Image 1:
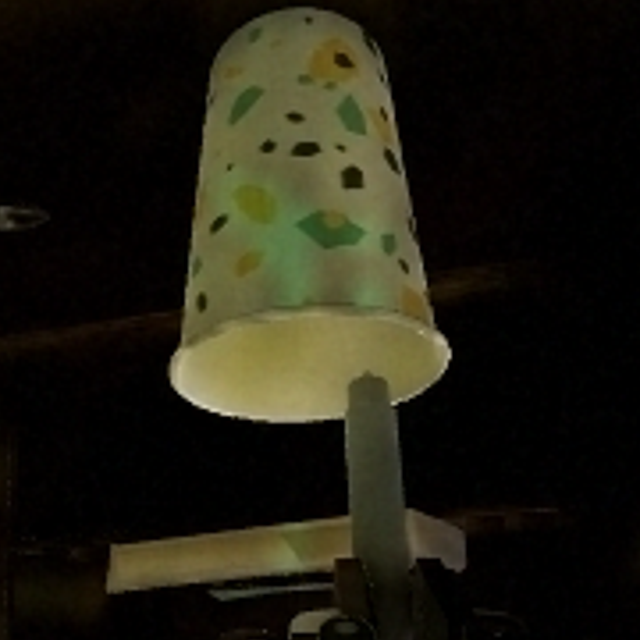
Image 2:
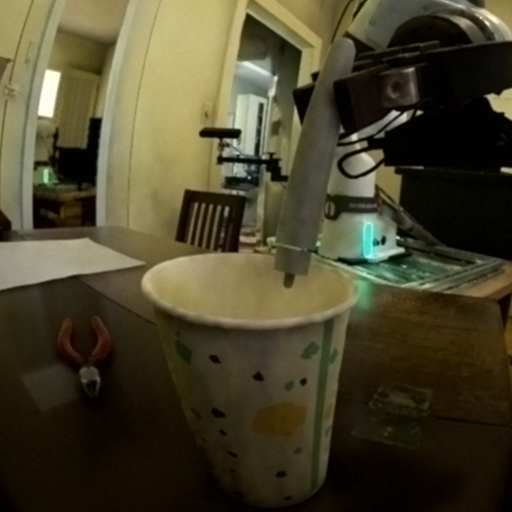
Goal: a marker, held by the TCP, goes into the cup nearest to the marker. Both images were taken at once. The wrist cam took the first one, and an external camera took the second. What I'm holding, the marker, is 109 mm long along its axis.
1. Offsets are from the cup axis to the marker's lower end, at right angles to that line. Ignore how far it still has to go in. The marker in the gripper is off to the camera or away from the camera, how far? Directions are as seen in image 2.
To the camera, 11.1 mm.

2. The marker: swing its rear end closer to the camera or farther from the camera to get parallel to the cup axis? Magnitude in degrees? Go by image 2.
Closer, 11 degrees
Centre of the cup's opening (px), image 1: (310, 377)
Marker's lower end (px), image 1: (366, 372)
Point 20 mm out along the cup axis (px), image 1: (313, 437)
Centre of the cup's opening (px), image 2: (250, 279)
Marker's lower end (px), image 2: (287, 288)
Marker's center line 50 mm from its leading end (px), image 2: (312, 162)
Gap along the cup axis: 0.1 mm
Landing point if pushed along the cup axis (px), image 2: (287, 289)
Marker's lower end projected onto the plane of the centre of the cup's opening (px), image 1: (366, 371)
